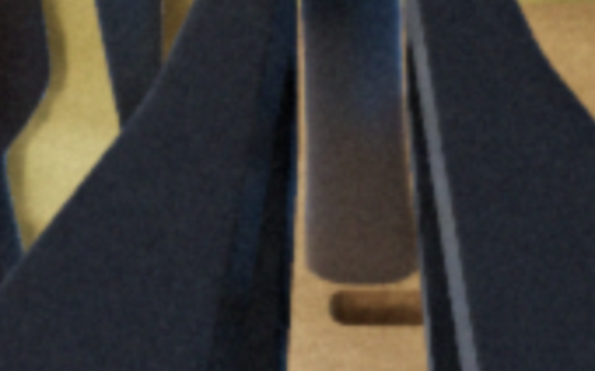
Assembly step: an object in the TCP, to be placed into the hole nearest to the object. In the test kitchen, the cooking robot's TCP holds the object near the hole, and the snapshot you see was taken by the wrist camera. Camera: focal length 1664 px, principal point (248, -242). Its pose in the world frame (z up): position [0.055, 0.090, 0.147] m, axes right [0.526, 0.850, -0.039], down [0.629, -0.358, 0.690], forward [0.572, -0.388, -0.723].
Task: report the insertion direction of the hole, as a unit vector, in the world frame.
[0.88, -0.47, 0.00]

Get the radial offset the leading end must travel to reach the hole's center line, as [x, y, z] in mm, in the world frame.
[1.4, 2.6, 0.2]

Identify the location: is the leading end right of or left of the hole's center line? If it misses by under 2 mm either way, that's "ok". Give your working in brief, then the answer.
Leading end at (363, 269), hole at (389, 307)
Gap along the axis ≈ 8.6 mm
Pushed straight in, it lands at (365, 306)
Its miss has a component of 24.0 px left
Scale that way ≈ 8.3 px/mm
Offset = 24.0 / 8.3 = 2.9 mm
=> left

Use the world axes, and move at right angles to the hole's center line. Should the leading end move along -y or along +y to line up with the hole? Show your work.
Move right ≈ 2.9 mm, along [0.47, 0.88, -0.01]
Move farther from the camera ≈ -0.2 mm, along [0.00, -0.01, -1.00]
y: 2.9 × 0.88 + -0.2 × -0.01 = 2.6 mm
=> +y

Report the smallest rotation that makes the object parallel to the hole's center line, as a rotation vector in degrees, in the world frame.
[-1, -2, 0]

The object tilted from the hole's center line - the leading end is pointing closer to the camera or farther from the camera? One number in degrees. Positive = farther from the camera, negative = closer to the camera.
+3

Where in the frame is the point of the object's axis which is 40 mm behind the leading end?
(356, 81)

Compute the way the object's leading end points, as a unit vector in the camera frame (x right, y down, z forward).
[0.07, 0.69, 0.72]
